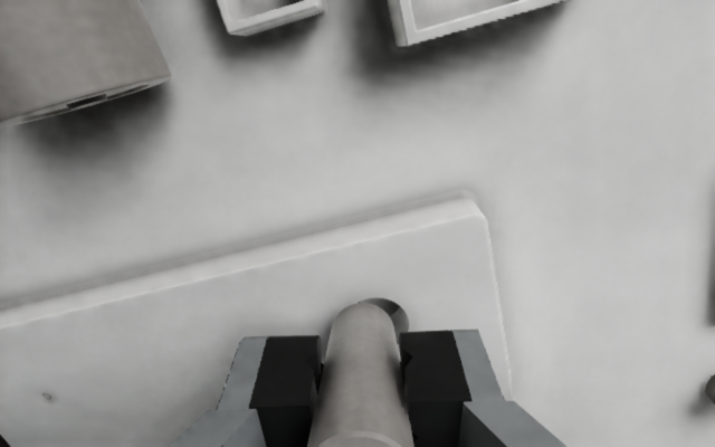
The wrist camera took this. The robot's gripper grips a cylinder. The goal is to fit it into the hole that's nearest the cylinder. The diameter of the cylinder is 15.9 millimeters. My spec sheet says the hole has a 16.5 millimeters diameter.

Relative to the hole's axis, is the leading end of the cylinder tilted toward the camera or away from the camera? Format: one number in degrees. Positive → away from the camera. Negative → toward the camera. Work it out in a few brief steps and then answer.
Leading end at [362, 332]
30 mm back along its center line: [361, 402]
If it were straight, that would be at [363, 436]
The difference has a component of 30.2 px toward the camera
At about 4.0 px/mm, that's 30.2 / 4.0 = 7.6 mm
Its rear end leans asin(7.6 / 30) = 15° that way, so its leading end points away from the camera
Answer: 15
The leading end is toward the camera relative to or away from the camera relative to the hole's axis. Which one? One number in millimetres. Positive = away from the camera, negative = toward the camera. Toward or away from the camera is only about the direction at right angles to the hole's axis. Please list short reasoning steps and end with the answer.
Leading end at [362, 332], hole at [375, 326]
Gap along the axis ≈ 2.6 mm
Pushed straight in, it lands at [362, 325]
Its miss has a component of 0.6 px toward the camera
Scale that way ≈ 3.17 px/mm
Offset = 0.6 / 3.17 = 0.2 mm
Answer: -0.2
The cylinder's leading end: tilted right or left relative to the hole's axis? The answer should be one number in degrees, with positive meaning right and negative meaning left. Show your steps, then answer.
Leading end at [362, 332]
30 mm back along its center line: [361, 402]
If it were straight, that would be at [363, 436]
The difference has a component of 0.9 px left
At about 5.5 px/mm, that's 0.9 / 5.5 = 0.2 mm
Its rear end leans asin(0.2 / 30) = 0° that way
Answer: 0
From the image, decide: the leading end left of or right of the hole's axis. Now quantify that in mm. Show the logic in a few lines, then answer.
Leading end at [362, 332], hole at [375, 326]
Gap along the axis ≈ 2.6 mm
Pushed straight in, it lands at [362, 325]
Its miss has a component of 13.1 px left
Scale that way ≈ 3.87 px/mm
Offset = 13.1 / 3.87 = 3.4 mm
Answer: 3.4 mm left
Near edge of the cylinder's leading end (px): [361, 302]
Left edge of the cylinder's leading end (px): [331, 333]
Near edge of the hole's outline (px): [375, 298]
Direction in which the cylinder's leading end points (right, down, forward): [0.02, -0.15, 0.99]
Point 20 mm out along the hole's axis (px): [379, 385]
